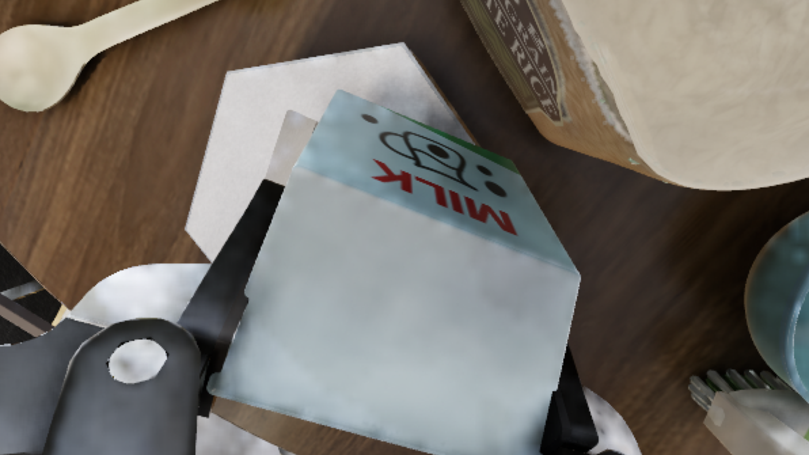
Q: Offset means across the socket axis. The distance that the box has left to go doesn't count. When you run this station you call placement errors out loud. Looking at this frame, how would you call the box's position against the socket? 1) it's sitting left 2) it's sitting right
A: 2

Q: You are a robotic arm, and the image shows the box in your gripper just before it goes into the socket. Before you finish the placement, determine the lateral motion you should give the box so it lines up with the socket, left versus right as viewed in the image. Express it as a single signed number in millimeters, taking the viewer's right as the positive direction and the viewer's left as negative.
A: -24 mm

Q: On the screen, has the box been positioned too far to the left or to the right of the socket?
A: It has been positioned too far to the right.

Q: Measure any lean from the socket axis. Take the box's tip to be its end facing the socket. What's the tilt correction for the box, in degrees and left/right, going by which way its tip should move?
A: 9° right

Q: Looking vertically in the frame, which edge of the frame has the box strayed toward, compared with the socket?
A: The top edge

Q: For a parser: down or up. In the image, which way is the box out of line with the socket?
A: up

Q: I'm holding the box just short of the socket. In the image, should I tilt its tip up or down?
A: Down

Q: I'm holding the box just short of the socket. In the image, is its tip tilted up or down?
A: Up
